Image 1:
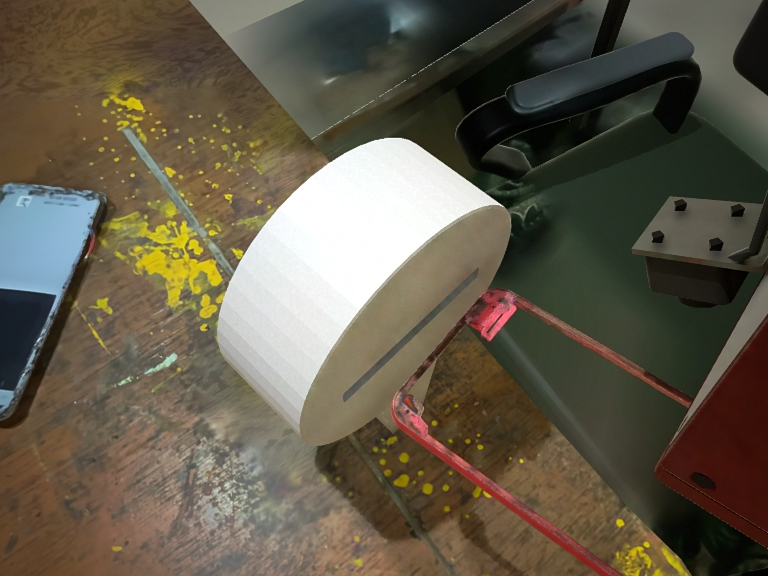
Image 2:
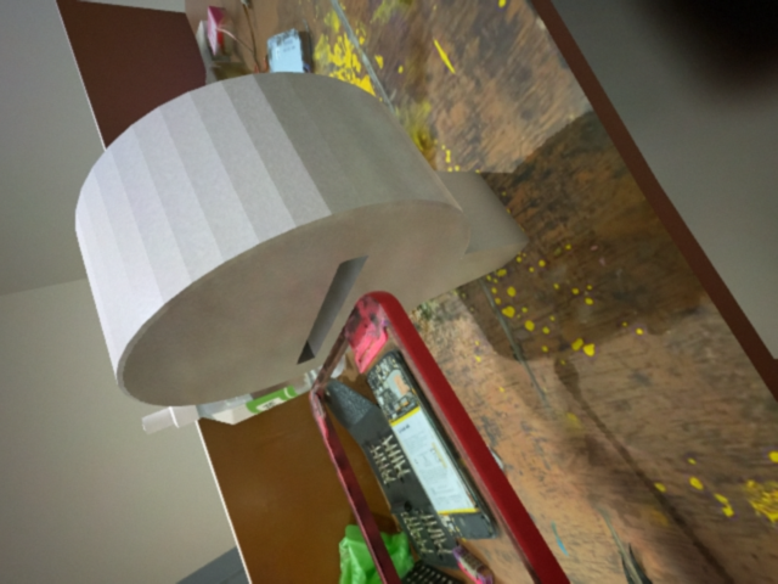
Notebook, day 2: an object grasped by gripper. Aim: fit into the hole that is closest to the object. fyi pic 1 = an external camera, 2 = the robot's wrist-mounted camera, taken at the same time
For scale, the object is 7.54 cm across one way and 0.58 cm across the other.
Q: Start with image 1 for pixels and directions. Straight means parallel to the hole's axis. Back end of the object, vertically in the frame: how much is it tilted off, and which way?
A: 7°, up

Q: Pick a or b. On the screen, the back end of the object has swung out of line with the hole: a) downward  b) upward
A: b

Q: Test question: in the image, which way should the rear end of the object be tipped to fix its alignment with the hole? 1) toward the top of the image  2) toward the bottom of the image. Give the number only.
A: 2

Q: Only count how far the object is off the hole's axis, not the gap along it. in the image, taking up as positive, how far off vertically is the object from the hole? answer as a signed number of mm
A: +3.2 mm

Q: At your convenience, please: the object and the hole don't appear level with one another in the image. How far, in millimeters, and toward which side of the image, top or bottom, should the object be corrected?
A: Toward the bottom, 3.2 mm
